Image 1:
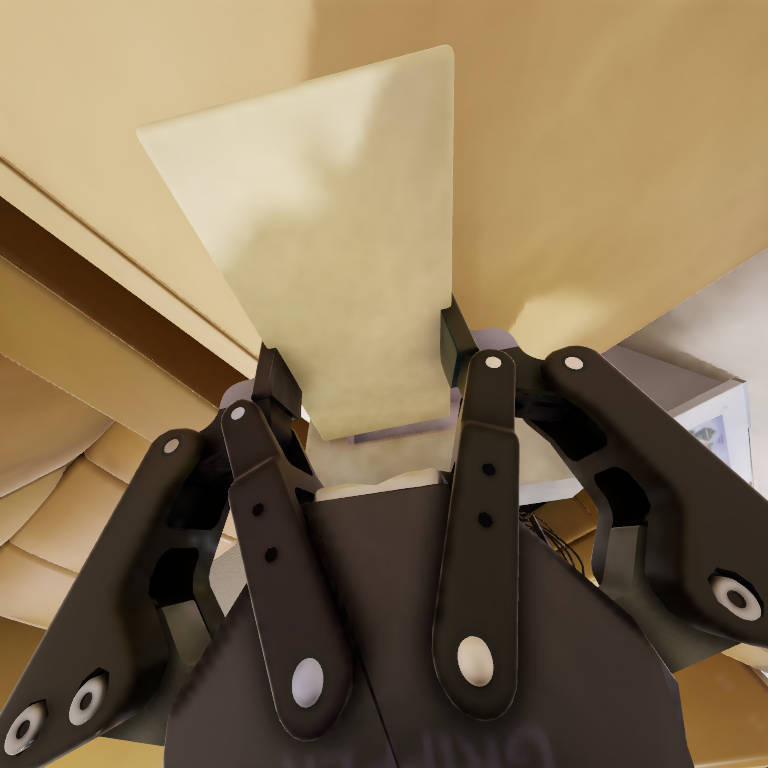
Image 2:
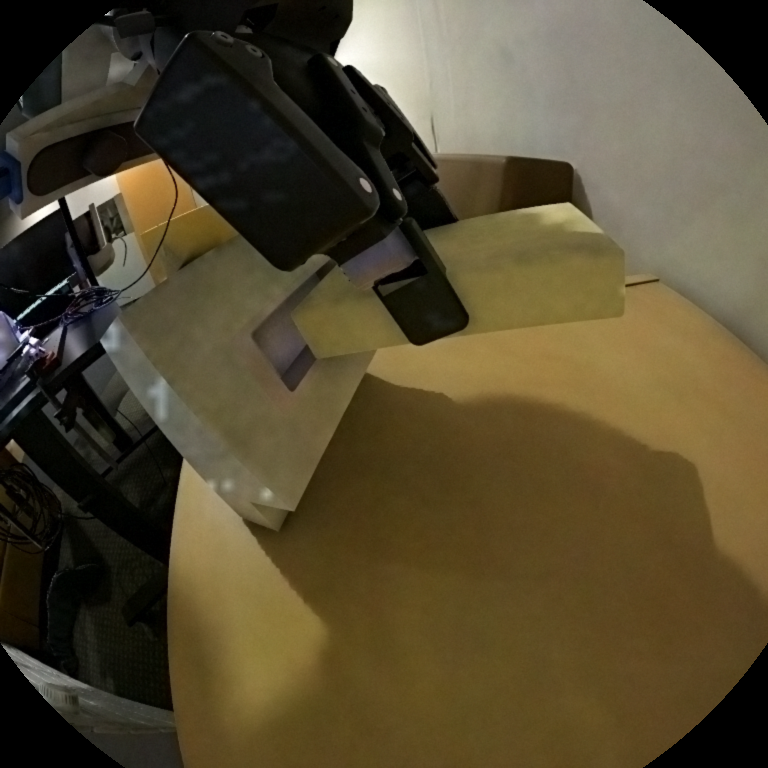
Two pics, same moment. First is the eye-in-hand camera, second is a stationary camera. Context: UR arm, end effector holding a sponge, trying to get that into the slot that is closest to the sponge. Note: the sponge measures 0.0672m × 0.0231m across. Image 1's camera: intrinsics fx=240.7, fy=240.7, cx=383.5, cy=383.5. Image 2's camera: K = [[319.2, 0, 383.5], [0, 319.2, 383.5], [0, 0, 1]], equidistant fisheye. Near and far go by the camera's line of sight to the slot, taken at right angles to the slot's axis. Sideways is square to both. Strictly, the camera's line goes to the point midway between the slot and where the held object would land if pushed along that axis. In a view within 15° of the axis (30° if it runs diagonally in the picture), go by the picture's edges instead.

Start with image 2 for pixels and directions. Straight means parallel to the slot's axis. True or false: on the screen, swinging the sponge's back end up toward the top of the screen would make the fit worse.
False

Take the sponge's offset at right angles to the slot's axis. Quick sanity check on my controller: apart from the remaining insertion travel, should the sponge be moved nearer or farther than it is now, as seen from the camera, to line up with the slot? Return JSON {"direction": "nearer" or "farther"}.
{"direction": "nearer"}

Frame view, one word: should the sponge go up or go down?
down

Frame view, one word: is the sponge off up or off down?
up

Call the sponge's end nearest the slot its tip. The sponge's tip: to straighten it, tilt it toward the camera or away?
Away, by 3°.

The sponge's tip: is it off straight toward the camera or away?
Toward, by 3°.

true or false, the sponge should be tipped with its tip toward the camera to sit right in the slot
false
